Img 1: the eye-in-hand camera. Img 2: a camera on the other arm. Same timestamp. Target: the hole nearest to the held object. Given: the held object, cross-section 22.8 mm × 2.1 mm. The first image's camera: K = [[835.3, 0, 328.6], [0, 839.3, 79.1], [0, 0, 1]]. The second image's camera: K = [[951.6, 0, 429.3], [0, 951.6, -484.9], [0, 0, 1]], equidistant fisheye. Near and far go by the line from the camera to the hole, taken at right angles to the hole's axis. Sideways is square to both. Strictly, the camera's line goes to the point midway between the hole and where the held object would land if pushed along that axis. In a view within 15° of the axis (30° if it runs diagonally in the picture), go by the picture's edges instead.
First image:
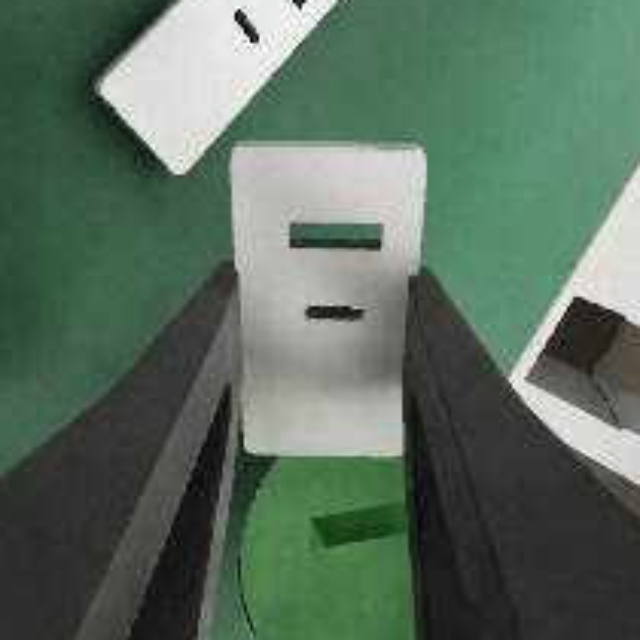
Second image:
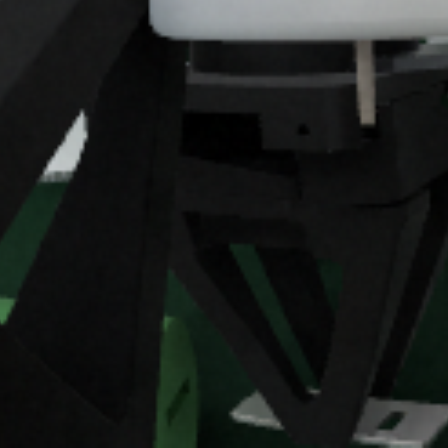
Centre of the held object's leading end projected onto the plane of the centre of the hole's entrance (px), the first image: (361, 523)
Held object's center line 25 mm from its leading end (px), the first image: (326, 316)
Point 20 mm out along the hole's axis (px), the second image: (255, 406)
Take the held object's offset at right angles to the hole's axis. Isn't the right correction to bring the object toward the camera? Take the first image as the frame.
Yes
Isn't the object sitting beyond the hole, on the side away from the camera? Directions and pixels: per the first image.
Yes
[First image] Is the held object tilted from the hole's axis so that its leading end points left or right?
Left
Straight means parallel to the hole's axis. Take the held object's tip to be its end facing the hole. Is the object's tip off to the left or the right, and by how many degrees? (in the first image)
The left, 18°
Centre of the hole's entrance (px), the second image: (177, 401)
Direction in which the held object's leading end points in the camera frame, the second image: [-0.95, 0.17, 0.25]
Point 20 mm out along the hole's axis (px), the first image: (350, 435)
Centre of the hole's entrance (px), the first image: (390, 519)
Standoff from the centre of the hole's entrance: 18 mm
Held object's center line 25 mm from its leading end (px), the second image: (340, 415)
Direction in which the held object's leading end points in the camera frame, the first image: [-0.01, 0.89, 0.46]
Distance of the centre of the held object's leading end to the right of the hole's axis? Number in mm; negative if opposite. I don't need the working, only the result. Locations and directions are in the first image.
-4
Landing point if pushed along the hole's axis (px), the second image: (181, 396)
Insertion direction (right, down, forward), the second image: [-1.00, 0.05, -0.05]
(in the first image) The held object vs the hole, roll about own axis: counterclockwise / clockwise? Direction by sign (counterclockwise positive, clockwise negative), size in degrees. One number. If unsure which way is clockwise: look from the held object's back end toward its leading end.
1
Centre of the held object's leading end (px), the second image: (249, 399)
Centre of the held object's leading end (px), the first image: (324, 449)
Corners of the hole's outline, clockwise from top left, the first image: (310, 518), (471, 488), (475, 520), (309, 550)
